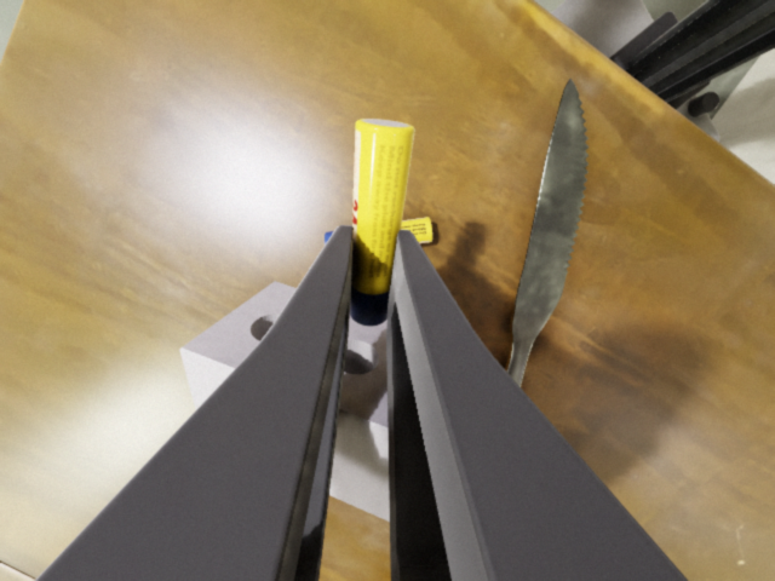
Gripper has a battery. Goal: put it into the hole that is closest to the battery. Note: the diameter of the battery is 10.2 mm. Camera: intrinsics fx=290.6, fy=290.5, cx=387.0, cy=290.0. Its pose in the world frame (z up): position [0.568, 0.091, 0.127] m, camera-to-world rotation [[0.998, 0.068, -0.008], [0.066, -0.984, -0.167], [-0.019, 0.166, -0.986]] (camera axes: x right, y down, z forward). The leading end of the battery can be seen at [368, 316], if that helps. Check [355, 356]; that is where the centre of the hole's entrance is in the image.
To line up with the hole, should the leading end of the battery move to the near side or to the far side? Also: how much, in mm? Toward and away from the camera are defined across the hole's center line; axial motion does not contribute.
near side, 0.4 mm

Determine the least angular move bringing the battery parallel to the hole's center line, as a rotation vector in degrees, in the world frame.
[-5, 2, -3]

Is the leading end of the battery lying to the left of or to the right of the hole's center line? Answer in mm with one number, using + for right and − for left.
+1.7

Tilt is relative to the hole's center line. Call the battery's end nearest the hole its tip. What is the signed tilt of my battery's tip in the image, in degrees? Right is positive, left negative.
4°

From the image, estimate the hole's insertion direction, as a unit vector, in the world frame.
[-0.12, -0.92, -0.37]

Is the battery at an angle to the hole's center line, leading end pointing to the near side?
no

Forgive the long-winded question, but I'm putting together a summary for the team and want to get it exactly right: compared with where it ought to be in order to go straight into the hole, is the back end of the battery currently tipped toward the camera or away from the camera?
Toward
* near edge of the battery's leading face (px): [366, 329]
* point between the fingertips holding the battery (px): [373, 246]
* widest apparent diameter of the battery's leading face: 39 px
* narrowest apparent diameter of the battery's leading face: 26 px
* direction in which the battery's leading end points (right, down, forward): [-0.10, 0.80, 0.59]
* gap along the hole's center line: 14.4 mm
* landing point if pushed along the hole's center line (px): [361, 356]
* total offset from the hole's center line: 1.7 mm
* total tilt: 6 deg
